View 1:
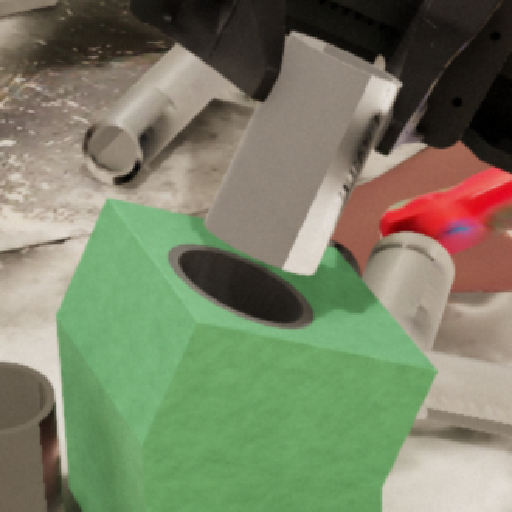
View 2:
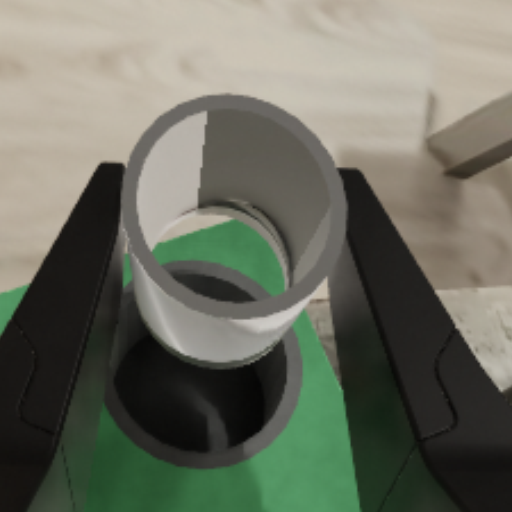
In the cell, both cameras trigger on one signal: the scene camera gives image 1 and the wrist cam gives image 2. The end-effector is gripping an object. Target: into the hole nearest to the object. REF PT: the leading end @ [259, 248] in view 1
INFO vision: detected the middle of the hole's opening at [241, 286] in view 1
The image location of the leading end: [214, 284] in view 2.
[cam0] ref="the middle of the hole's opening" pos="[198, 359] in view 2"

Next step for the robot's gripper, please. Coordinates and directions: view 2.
Tilt the object's back end 9.8° away from the camera, pivoting on its leading end. Move the object 11 mm toward the camera. Then push it straight in.
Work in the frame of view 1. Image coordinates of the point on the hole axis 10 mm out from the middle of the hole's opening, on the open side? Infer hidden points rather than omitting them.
[255, 255]
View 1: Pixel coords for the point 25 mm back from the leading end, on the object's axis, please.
[296, 166]
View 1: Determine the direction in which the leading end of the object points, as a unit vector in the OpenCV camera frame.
[-0.41, 0.90, 0.15]
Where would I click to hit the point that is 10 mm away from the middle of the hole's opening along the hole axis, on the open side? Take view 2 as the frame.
[202, 344]
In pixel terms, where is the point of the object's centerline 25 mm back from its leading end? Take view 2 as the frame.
[221, 255]
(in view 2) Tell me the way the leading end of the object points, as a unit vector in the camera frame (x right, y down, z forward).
[-0.05, 0.30, 0.95]
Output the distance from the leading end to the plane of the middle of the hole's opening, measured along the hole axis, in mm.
16
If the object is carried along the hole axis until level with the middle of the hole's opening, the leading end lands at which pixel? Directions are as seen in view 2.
[208, 311]
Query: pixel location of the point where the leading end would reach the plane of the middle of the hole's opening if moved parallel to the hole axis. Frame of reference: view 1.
[236, 298]
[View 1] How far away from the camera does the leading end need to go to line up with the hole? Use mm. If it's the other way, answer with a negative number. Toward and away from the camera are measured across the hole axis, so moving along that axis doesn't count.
11
